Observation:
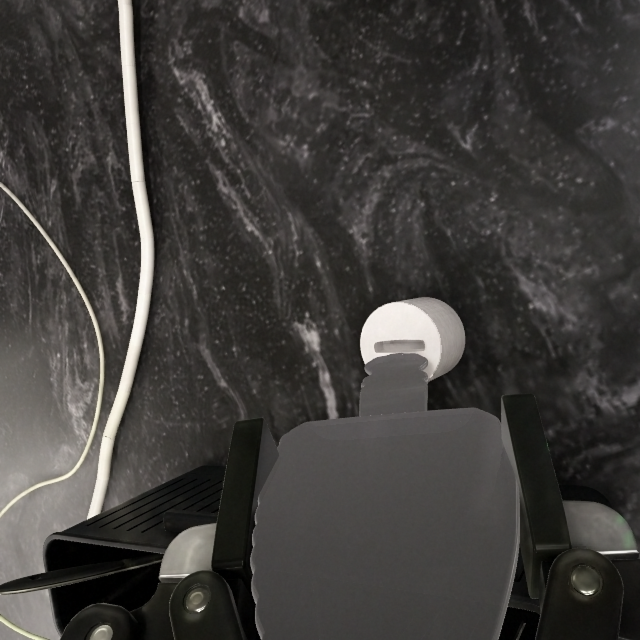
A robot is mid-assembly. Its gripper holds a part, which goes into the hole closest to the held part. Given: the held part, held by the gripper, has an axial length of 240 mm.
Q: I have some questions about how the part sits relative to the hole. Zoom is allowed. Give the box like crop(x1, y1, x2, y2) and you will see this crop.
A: crop(190, 230, 460, 500)
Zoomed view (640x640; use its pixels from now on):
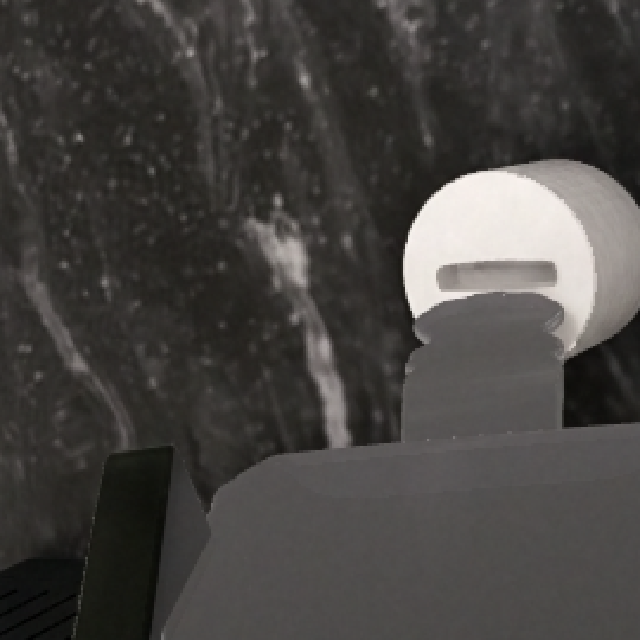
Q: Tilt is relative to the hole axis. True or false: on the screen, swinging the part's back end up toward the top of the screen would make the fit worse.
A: False
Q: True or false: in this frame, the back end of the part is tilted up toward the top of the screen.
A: False
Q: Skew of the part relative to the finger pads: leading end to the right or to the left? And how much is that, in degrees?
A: left, 1 degree
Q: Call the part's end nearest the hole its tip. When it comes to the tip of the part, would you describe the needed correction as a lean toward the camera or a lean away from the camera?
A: Toward
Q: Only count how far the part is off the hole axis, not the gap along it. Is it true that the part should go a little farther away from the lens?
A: No
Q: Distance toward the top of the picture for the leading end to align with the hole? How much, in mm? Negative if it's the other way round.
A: +4.0
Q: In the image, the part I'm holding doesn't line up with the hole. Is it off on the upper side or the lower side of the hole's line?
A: lower
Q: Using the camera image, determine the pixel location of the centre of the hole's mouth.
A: [495, 275]
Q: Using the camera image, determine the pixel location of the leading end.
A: [489, 298]
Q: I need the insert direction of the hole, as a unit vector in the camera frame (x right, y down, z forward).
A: [0.51, -0.10, 0.85]
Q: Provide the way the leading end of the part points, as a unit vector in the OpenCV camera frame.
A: [0.13, -0.12, 0.98]
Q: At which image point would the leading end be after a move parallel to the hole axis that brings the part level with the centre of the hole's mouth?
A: [493, 297]
